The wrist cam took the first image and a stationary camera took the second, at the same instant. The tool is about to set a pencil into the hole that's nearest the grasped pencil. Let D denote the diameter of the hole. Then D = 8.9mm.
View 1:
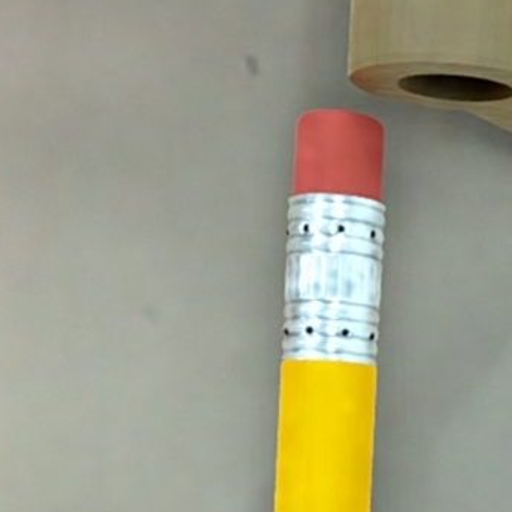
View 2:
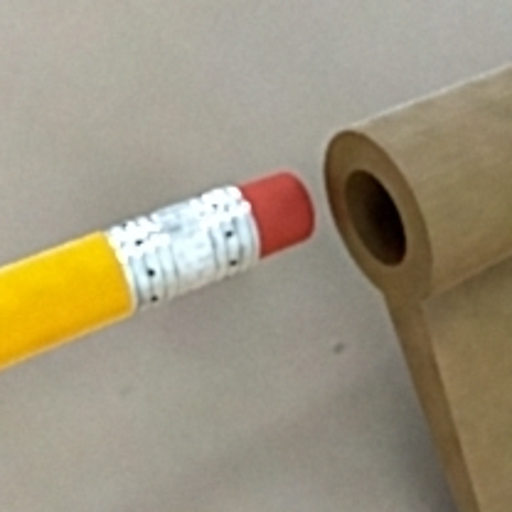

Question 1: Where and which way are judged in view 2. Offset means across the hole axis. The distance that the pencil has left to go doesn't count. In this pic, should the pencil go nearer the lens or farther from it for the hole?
Nearer

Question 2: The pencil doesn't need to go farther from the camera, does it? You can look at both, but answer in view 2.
No, it doesn't.

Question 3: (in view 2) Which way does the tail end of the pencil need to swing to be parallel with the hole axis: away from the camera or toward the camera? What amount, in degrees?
4° away

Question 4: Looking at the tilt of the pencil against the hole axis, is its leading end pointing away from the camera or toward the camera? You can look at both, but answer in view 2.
away

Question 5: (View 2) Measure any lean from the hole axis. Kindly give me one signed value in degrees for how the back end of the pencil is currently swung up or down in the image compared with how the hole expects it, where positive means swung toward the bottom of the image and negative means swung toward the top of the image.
-3°

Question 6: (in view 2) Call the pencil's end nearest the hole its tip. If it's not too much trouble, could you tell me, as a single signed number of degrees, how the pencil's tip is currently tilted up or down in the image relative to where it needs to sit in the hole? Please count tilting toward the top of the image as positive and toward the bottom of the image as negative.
-3°
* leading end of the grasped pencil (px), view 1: [341, 119]
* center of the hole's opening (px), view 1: [456, 88]
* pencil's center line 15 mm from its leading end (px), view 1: [331, 319]
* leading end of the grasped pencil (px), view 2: [298, 204]
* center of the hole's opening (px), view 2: [374, 218]
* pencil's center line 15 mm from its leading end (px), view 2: [149, 260]
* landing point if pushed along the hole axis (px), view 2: [320, 194]
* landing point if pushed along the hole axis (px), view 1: [343, 86]
